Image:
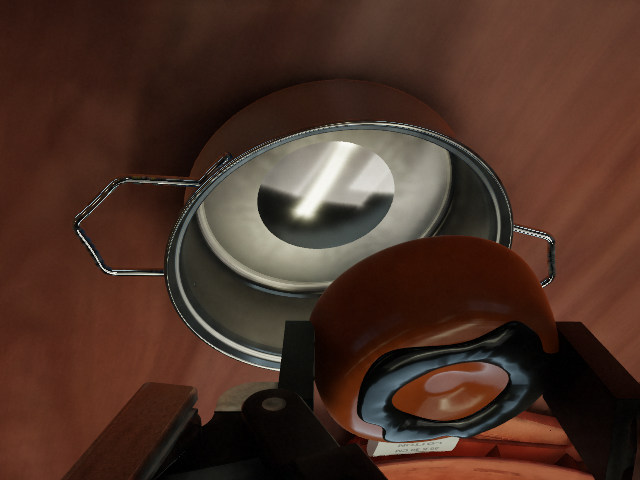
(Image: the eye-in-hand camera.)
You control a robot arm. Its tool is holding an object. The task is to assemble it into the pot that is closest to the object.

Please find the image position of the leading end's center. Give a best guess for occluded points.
[417, 307]
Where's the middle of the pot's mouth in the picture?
[342, 269]
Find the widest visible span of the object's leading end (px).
223 px
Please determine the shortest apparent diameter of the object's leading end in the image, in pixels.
126 px
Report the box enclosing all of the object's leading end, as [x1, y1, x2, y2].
[309, 231, 525, 368]
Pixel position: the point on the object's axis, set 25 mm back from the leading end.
[445, 391]
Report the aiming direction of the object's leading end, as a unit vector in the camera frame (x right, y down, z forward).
[-0.16, -0.73, 0.67]
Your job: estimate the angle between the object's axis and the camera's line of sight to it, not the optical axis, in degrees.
56 degrees
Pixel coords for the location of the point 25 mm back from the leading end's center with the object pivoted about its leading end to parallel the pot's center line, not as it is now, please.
[444, 388]
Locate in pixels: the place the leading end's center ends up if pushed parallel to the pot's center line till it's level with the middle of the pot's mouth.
[400, 253]
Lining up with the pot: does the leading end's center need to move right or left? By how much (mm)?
left, 16.9 mm
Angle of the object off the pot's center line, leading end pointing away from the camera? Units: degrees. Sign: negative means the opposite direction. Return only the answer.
-4
